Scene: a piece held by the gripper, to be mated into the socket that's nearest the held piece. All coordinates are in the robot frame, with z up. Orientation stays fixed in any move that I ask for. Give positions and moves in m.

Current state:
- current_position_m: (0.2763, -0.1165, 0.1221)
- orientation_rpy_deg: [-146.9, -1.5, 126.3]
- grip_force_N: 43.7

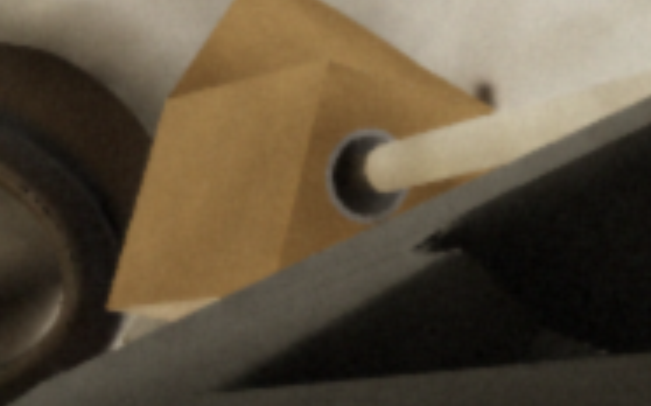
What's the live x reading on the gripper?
0.2763
